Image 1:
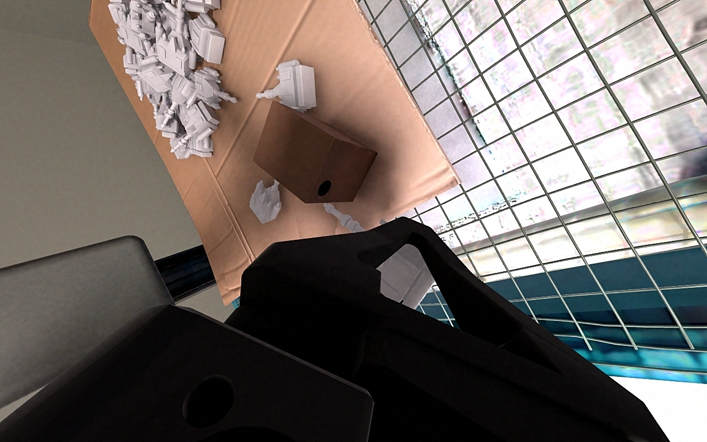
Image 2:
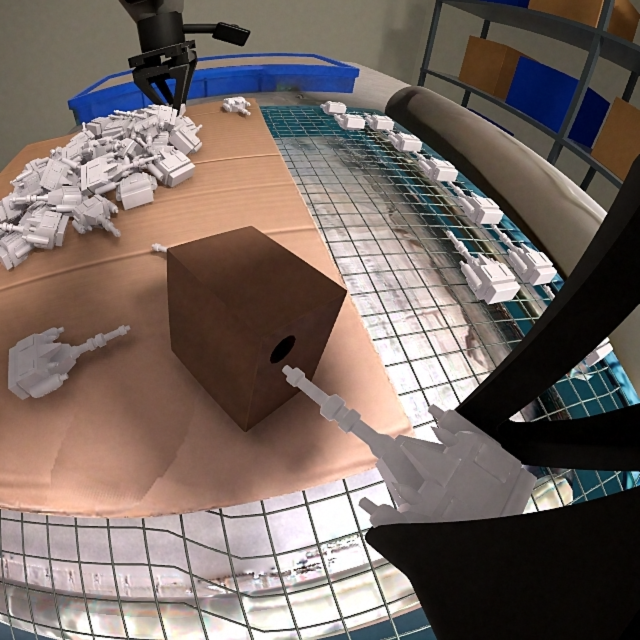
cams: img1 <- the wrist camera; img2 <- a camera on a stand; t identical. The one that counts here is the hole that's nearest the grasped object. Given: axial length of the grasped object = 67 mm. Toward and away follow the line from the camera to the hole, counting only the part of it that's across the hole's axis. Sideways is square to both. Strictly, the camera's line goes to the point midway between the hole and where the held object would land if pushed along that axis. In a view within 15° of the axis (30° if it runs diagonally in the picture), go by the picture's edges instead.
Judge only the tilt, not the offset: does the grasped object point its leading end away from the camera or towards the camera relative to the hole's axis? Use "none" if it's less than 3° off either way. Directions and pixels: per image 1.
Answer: none
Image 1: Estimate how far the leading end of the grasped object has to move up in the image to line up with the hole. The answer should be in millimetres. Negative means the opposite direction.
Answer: 7.0
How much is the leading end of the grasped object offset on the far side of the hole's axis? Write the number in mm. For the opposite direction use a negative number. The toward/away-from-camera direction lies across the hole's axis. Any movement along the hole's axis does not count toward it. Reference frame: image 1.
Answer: -0.2
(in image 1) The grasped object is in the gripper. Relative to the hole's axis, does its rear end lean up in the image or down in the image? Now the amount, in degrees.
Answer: Up, 1°
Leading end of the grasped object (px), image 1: (324, 204)
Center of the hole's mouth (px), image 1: (324, 188)
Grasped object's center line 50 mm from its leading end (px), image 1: (400, 261)
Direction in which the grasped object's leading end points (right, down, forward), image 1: [-0.74, -0.54, 0.40]
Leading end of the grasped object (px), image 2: (284, 368)
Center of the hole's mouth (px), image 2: (283, 349)
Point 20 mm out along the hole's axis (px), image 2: (336, 395)
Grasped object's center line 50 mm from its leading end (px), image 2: (443, 491)
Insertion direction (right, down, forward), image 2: [-0.74, -0.57, 0.36]
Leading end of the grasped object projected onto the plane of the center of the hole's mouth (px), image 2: (268, 353)
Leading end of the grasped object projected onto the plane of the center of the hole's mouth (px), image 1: (316, 198)
